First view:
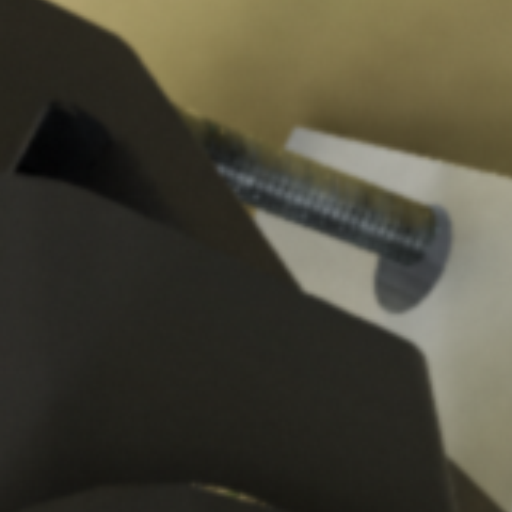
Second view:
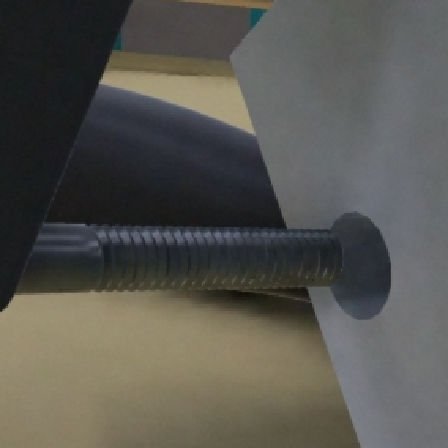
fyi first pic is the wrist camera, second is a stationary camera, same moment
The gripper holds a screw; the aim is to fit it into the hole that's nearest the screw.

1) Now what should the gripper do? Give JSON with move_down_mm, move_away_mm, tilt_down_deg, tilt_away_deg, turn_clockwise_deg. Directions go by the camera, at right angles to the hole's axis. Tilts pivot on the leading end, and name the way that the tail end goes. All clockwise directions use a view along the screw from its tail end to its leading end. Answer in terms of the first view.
{"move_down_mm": 1.8, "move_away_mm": 1.5, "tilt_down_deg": -4, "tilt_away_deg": 5, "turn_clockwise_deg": 0}

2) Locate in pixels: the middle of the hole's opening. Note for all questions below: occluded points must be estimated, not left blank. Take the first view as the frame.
(412, 258)

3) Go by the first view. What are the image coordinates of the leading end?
(419, 236)

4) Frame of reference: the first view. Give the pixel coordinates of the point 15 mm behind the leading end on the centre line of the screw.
(268, 177)

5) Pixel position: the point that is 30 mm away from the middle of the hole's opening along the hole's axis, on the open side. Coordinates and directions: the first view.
(96, 102)

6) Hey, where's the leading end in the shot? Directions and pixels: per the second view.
(329, 257)

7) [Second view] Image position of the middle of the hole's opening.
(356, 266)

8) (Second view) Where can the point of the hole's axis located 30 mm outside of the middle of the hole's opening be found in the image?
(19, 319)

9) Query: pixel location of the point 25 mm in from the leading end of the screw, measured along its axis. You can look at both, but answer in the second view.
(58, 259)

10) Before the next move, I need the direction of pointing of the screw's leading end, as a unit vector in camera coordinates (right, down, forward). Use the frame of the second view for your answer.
[0.75, -0.12, 0.65]

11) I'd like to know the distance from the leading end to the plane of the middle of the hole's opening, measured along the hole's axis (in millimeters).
1.3 mm

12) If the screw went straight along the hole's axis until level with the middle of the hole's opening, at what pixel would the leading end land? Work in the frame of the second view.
(341, 256)

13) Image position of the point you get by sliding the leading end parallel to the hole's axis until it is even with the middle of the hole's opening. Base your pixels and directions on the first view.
(432, 242)

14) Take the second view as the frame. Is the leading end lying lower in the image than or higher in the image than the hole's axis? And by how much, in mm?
Higher, 1.1 mm

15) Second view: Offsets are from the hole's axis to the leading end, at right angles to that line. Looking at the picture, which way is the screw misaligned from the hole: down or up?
Up
